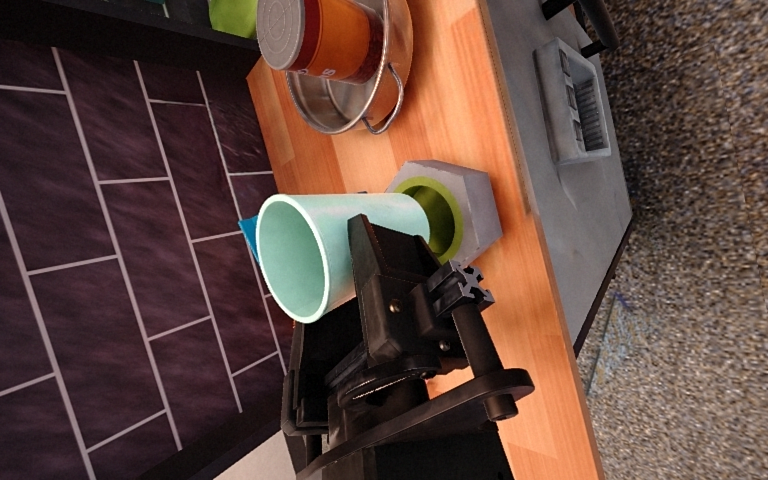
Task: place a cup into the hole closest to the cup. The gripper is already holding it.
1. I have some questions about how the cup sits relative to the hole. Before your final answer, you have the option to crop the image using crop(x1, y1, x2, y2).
crop(210, 60, 490, 340)
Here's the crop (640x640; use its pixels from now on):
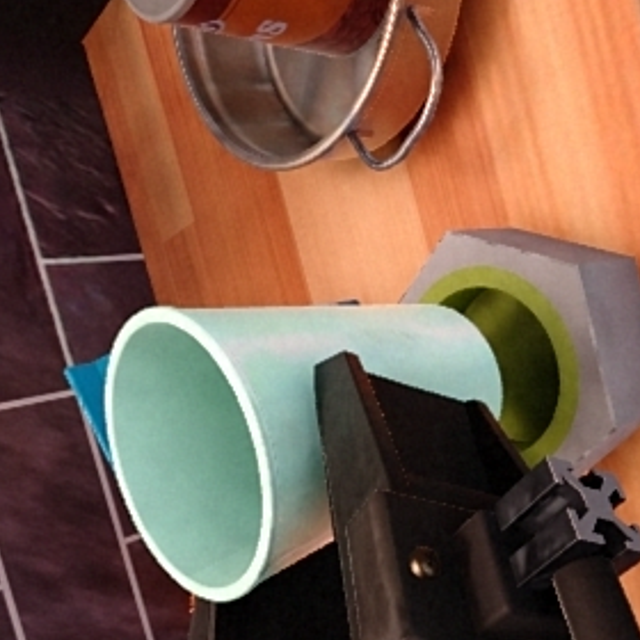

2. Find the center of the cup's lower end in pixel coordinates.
[436, 385]

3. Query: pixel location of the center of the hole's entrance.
[482, 374]

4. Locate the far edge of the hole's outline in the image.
[420, 392]

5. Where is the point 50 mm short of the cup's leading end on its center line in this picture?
[259, 435]

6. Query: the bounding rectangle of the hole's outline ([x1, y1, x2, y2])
[416, 286, 559, 458]

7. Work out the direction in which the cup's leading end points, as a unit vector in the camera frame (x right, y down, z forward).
[0.67, -0.20, 0.72]

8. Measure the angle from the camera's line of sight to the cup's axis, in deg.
40 deg

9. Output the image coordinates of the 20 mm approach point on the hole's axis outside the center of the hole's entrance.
[428, 390]

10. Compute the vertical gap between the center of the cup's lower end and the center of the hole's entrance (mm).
14.2 mm

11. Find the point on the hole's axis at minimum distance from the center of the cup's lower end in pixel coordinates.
[445, 385]

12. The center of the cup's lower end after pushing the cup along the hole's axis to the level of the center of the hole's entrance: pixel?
[473, 374]

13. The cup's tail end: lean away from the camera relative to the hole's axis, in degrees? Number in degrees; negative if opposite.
-1

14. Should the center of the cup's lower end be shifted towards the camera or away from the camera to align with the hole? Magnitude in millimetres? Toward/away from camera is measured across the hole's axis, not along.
towards, 2.4 mm

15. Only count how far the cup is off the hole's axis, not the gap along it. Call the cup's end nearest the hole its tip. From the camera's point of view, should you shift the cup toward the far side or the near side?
The near side

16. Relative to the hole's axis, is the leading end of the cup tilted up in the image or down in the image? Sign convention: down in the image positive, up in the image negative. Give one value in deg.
1
